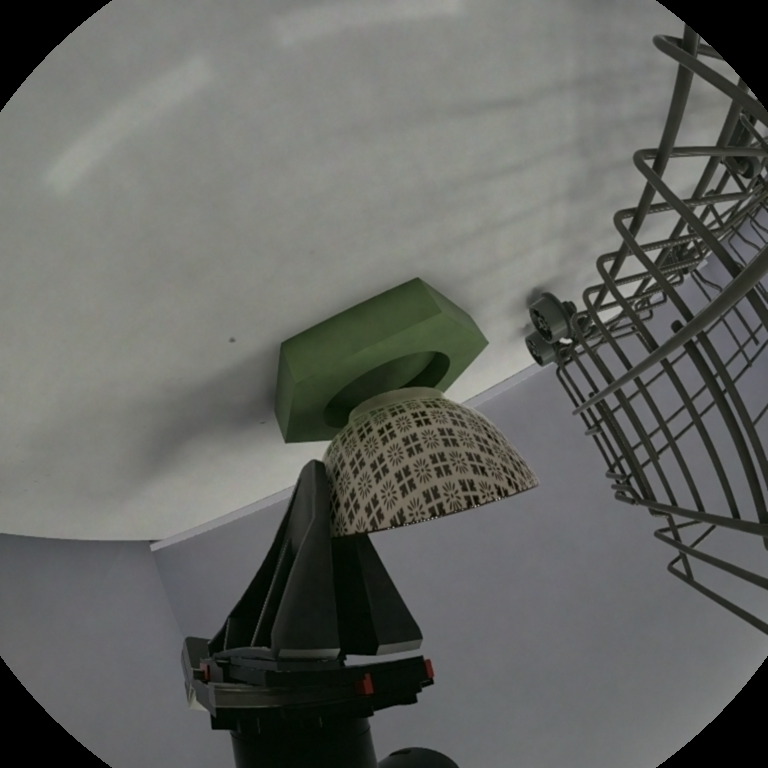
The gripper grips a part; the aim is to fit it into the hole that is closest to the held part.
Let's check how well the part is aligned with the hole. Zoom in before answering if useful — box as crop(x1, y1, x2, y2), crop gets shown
crop(280, 280, 570, 570)
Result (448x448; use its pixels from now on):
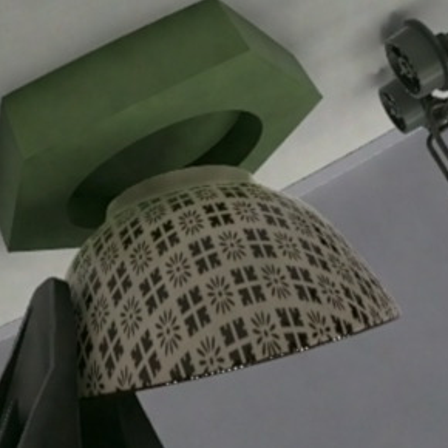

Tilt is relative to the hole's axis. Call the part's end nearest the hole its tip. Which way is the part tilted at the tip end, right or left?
Right

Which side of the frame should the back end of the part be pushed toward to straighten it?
Right

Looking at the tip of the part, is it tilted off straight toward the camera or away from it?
Away

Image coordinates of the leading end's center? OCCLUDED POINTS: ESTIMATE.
(181, 198)

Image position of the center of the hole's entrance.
(167, 176)

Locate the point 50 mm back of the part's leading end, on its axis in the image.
(215, 338)

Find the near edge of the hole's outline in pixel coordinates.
(146, 135)

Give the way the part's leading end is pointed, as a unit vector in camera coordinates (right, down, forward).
[-0.21, -0.88, 0.42]

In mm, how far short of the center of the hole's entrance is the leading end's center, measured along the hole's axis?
10 mm

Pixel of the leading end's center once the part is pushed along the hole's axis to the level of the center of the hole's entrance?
(169, 175)

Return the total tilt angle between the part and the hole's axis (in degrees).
13°
